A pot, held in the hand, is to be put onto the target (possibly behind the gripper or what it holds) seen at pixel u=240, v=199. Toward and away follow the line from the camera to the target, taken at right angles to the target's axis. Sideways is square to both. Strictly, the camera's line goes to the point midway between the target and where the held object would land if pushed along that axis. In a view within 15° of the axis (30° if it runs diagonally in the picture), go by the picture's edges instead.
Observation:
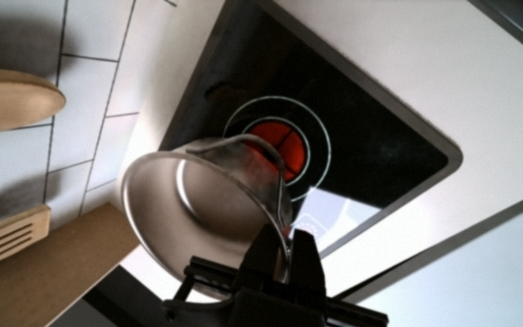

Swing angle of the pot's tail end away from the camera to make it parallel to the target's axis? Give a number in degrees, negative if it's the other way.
-6.4
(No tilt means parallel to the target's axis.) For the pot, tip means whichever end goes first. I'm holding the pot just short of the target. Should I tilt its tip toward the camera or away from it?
Away from the camera.
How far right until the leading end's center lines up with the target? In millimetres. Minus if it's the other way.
+10
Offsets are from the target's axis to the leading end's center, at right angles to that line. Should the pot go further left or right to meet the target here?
right
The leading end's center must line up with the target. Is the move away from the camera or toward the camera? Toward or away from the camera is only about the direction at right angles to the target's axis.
away
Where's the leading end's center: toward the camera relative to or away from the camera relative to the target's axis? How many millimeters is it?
toward, 11 mm
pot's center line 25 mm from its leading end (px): (215,214)
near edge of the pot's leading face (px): (260,154)
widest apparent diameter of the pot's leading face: 119 px
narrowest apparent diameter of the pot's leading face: 88 px
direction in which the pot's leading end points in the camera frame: [0.37, -0.45, 0.81]
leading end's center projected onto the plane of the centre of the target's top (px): (238,185)
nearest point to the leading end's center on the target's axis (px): (232,211)
